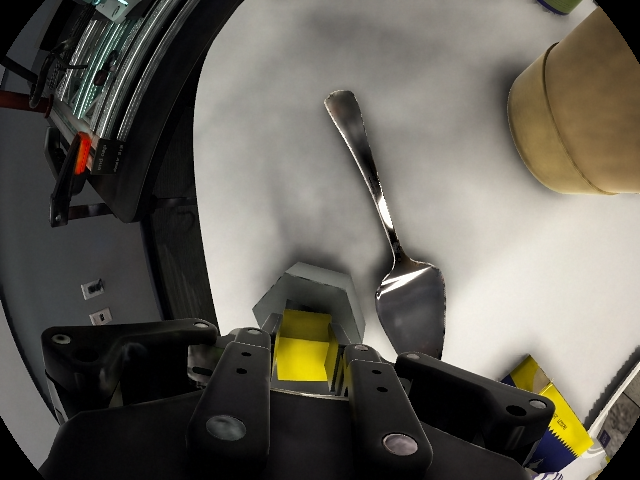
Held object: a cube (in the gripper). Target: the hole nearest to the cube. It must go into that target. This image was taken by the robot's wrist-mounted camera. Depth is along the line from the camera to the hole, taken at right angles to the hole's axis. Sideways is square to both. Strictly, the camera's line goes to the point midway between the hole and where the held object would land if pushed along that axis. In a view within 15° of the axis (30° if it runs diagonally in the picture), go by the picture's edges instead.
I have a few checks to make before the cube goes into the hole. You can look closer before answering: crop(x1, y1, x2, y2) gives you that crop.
crop(260, 270, 390, 400)
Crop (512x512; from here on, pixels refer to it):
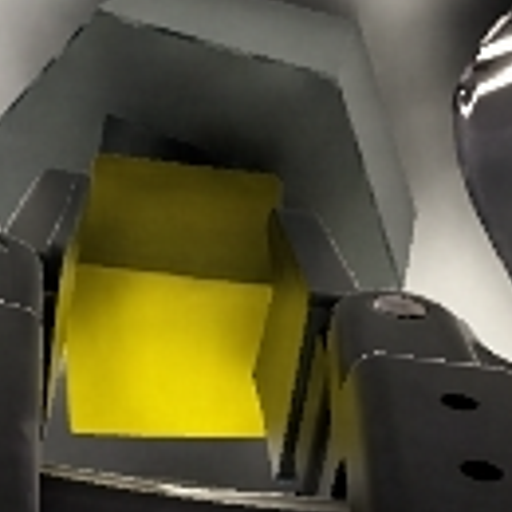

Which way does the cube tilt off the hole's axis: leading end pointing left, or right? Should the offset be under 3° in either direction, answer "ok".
left

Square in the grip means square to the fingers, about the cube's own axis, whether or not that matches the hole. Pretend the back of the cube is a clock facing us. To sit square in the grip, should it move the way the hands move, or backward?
It should move the way the hands move, 8°.

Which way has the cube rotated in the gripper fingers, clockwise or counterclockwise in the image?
Counterclockwise

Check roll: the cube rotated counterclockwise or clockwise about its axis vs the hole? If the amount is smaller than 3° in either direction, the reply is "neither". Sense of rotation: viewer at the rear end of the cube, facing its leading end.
counterclockwise

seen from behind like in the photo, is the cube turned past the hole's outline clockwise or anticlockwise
anticlockwise
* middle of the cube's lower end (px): (186, 243)
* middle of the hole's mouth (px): (174, 227)
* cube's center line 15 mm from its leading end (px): (177, 300)
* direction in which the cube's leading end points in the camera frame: [0.04, -0.22, 0.97]
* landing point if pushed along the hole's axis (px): (192, 232)
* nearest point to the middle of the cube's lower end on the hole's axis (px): (167, 238)
